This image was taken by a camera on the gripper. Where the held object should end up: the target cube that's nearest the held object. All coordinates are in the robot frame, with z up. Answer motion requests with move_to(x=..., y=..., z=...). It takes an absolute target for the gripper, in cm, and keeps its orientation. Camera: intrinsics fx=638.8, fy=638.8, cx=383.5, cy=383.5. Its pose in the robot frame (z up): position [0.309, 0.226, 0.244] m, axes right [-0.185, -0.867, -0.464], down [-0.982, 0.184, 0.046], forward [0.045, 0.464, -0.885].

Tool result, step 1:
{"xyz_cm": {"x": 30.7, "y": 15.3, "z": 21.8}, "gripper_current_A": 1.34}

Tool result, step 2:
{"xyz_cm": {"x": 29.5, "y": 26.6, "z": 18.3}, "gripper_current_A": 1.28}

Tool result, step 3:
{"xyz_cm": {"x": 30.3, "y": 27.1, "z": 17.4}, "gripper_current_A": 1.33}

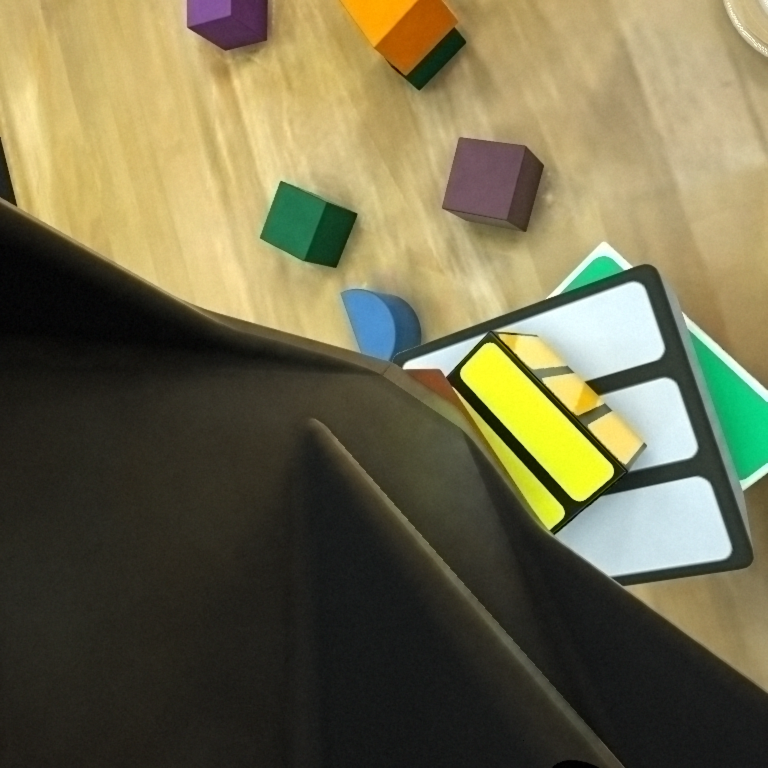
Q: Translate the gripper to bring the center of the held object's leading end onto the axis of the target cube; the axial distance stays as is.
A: move_to(x=30.5, y=26.3, z=17.4)
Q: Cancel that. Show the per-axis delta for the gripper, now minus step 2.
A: {"x": 0.8, "y": 0.5, "z": -0.9}
